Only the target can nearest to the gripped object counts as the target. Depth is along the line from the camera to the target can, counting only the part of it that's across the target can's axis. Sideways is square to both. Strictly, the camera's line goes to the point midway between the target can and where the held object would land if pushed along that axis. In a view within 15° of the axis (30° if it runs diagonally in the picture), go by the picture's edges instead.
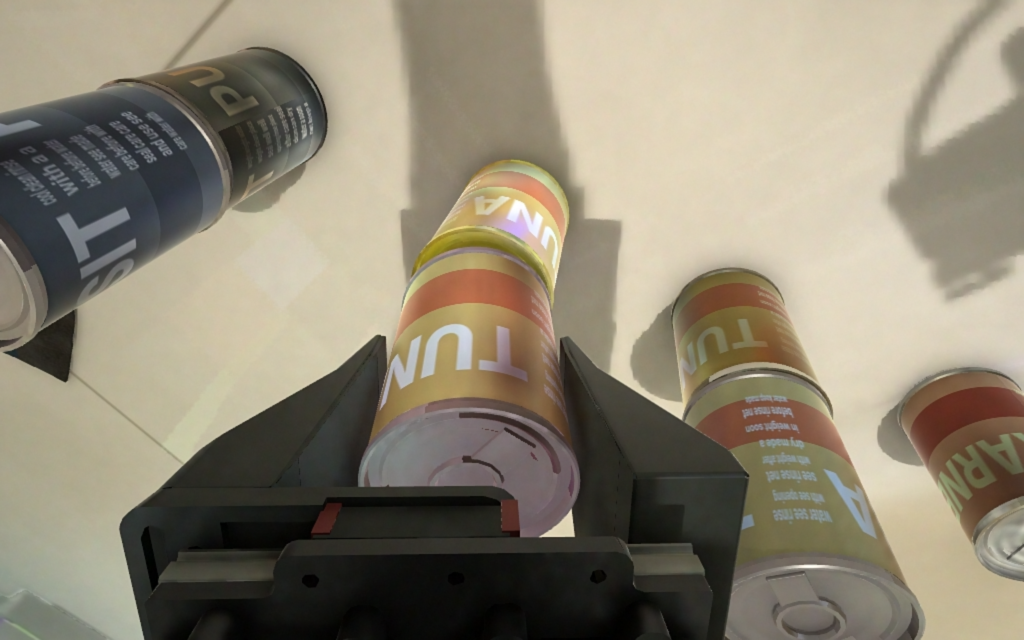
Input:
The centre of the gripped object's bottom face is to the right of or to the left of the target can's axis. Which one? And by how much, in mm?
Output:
Right, 1.2 mm

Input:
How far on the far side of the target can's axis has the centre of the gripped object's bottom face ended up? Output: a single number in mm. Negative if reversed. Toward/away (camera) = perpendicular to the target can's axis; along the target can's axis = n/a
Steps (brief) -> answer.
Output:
Leading end at (477, 312), target can at (480, 296)
Gap along the axis ≈ 6.4 mm
Pushed straight on, it lands at (481, 303)
Its miss has a component of 6.7 px further from the camera
Scale that way ≈ 2.25 px/mm
Offset = 6.7 / 2.25 = 3.0 mm
Answer: 3.0

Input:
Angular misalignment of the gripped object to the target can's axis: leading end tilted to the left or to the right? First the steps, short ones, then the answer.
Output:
Leading end at (477, 312)
50 mm back along its center line: (473, 409)
If it were straight, that would be at (437, 404)
The difference has a component of 34.7 px to the right
At about 3.48 px/mm, that's 34.7 / 3.48 = 10.0 mm
Its tail end leans asin(10.0 / 50) = 12° that way, so its leading end points to the left
Answer: Left
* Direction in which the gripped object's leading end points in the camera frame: [-0.03, -0.57, 0.82]
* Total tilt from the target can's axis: 12 deg
